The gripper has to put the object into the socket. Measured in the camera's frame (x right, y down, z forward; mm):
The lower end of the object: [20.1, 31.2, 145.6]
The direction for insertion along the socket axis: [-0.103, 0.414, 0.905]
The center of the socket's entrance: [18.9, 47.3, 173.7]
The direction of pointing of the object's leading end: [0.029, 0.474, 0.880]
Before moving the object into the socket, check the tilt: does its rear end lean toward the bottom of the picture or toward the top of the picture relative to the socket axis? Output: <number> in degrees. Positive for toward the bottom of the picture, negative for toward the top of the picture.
-4

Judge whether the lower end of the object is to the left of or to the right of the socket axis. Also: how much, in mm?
left, 2.1 mm

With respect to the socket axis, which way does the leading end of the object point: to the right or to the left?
right

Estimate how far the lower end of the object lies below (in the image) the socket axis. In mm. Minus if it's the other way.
-2.9
